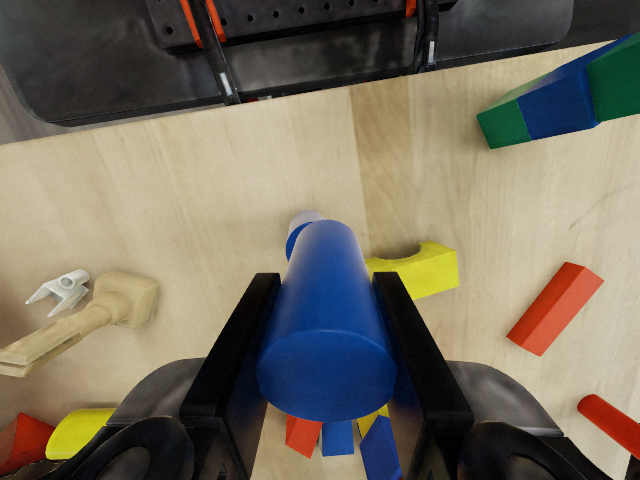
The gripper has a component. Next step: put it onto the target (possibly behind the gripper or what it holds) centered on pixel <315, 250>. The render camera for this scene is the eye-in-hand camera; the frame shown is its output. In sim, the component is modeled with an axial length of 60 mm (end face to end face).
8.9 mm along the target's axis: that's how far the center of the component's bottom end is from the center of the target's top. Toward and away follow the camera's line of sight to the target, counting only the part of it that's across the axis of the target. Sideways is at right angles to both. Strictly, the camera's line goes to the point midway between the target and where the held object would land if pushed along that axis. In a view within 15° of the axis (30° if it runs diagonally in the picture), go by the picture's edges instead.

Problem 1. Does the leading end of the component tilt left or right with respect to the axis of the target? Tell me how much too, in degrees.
11° right
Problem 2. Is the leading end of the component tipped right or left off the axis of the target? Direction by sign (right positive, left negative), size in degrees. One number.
+11
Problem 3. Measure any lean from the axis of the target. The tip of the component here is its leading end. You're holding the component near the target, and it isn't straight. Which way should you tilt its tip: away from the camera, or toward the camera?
away
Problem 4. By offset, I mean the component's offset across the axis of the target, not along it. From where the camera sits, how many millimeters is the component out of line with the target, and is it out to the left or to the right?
6 mm, to the right
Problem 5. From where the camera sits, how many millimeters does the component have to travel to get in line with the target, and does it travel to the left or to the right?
6 mm, to the left
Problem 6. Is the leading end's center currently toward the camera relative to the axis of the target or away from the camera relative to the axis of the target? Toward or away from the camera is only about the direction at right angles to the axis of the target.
toward
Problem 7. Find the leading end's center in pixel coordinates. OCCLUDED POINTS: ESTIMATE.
(326, 249)
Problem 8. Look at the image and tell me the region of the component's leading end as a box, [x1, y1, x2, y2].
[295, 219, 359, 276]
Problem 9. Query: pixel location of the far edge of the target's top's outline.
(325, 275)
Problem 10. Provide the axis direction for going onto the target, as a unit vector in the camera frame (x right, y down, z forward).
[-0.11, -0.24, 0.97]
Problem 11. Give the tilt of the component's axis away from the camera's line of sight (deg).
27
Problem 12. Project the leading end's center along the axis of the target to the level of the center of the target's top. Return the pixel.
(324, 244)
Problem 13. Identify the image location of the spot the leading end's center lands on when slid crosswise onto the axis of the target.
(316, 256)
